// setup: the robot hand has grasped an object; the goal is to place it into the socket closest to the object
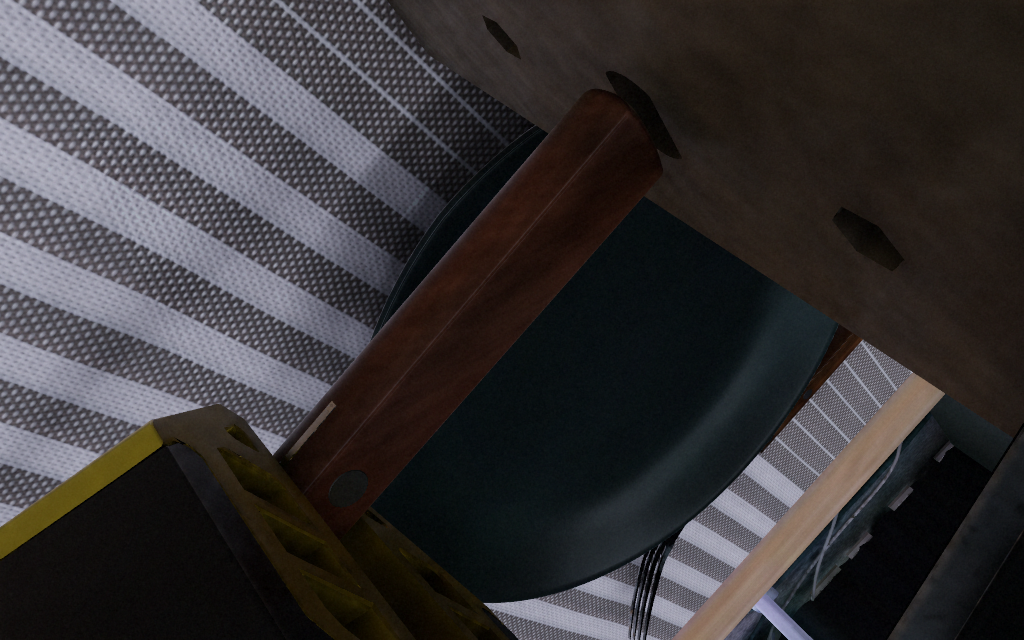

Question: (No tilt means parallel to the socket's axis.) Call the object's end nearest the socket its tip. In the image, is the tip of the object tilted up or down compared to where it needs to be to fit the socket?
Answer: up
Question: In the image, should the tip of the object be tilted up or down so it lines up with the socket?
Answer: down
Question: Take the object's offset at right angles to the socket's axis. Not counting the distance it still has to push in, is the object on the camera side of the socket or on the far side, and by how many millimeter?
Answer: On the camera side, 7.9 mm.
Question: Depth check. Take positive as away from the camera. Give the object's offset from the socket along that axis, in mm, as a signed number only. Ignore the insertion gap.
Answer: -7.9
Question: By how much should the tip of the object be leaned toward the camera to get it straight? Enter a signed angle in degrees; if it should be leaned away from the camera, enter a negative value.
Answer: 5.9°
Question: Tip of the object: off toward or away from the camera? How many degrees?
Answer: Away, 5.9°
